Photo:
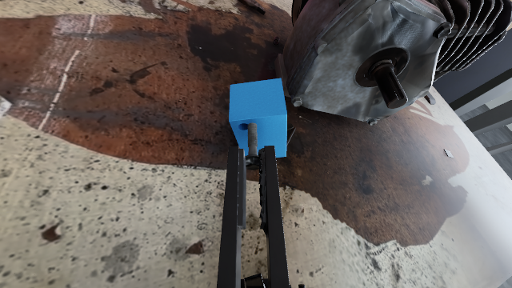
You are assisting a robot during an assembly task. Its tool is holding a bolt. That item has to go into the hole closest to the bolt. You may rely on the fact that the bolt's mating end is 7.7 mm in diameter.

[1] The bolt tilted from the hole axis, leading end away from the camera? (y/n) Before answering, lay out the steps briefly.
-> Leading end at (252, 125)
30 mm back along its center line: (252, 158)
If it were straight, that would be at (253, 157)
The difference has a component of 1.1 px away from the camera
At about 0.61 px/mm, that's 1.1 / 0.61 = 1.8 mm
Its back end leans asin(1.8 / 30) = 3° that way, so its leading end points toward the camera
Final answer: no
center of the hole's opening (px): (243, 126)
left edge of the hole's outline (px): (238, 127)
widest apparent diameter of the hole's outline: 12 px
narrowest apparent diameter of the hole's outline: 7 px
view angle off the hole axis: 54 degrees
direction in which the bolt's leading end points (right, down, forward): [-0.02, -0.88, 0.47]
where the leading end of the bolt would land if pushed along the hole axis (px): (252, 123)
